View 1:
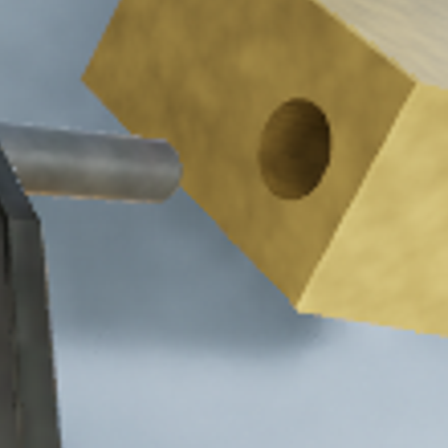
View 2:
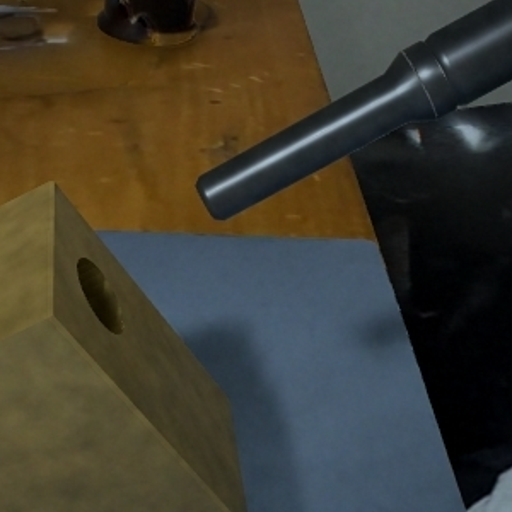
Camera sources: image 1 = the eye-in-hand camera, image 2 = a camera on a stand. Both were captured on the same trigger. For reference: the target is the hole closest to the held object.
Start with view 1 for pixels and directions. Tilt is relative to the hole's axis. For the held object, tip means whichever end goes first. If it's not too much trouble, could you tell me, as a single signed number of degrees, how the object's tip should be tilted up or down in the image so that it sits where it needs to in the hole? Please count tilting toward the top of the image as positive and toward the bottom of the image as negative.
-5°
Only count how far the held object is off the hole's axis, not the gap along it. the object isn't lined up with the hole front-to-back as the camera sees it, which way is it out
forward, toward the camera
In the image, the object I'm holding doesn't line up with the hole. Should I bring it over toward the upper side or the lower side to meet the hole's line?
upper
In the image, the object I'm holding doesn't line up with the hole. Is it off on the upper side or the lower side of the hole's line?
lower
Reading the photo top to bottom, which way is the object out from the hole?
Toward the bottom
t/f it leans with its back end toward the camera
false
